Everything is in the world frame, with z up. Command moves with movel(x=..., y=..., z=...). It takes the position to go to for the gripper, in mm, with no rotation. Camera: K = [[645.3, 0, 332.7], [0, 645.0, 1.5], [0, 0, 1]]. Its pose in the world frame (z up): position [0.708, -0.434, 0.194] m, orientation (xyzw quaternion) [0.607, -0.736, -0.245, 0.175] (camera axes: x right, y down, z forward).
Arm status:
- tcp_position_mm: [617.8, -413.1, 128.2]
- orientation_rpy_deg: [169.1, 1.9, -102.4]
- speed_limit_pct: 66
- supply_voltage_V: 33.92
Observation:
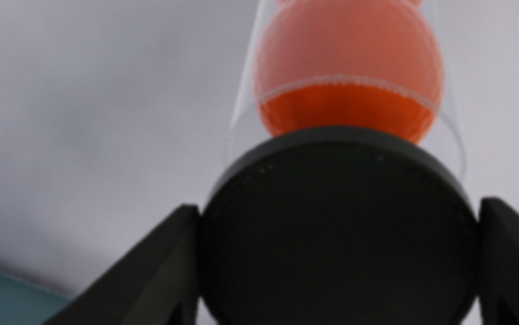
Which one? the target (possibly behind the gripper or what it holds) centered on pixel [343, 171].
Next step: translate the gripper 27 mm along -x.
movel(x=590.8, y=-413.1, z=128.2)

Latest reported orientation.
[169.1, 1.9, -102.4]
